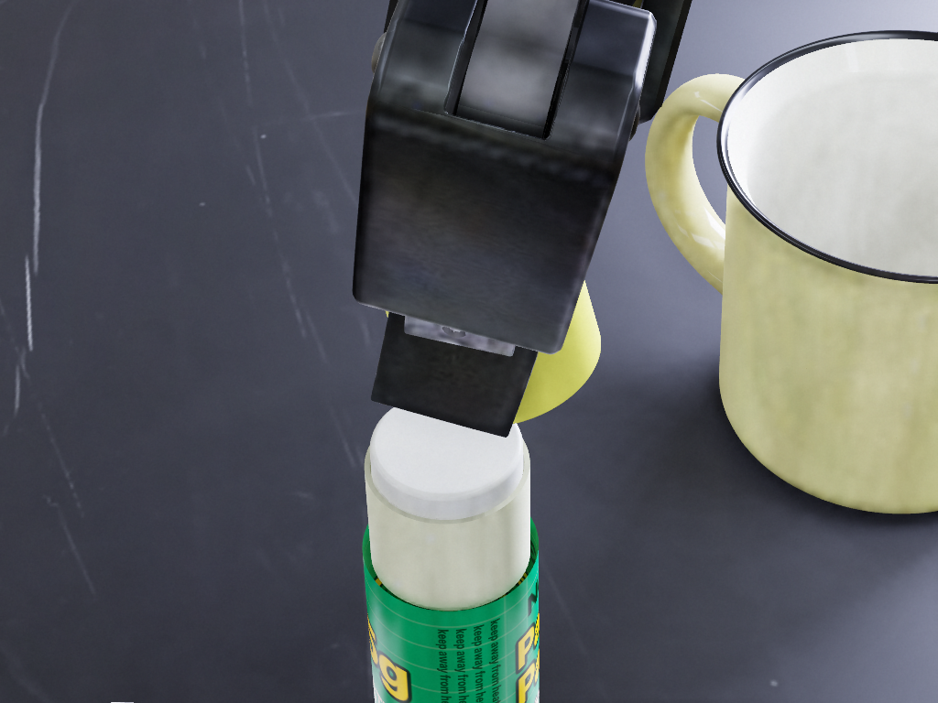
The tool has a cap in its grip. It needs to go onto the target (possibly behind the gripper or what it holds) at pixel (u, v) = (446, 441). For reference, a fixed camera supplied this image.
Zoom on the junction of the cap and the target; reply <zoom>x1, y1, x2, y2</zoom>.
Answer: <zoom>350, 160, 820, 630</zoom>
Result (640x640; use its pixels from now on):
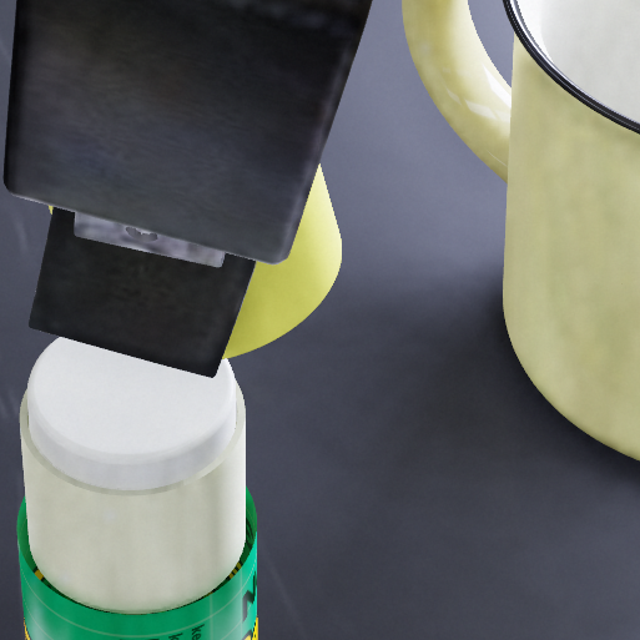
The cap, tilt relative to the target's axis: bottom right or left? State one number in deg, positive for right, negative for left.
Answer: 13
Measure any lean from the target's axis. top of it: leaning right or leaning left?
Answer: left
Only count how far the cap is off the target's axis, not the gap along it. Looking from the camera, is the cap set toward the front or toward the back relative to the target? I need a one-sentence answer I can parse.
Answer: It is set toward the front.
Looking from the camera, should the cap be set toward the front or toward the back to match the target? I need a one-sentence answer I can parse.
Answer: It should be set toward the back.
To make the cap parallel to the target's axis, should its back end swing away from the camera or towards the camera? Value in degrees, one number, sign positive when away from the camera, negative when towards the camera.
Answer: -2
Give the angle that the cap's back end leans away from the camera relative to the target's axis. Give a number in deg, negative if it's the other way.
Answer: 2
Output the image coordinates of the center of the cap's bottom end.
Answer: (212, 271)
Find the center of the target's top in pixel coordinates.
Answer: (131, 383)
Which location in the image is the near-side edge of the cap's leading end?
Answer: (215, 362)
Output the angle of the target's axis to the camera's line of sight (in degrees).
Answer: 45°
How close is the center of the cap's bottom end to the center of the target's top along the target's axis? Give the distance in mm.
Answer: 18.8 mm
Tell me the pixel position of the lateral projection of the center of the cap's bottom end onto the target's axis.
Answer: (126, 267)
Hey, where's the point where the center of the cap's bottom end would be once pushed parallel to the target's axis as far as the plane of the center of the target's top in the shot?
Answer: (213, 387)
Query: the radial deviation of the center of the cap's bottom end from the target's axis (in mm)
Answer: 9.8 mm
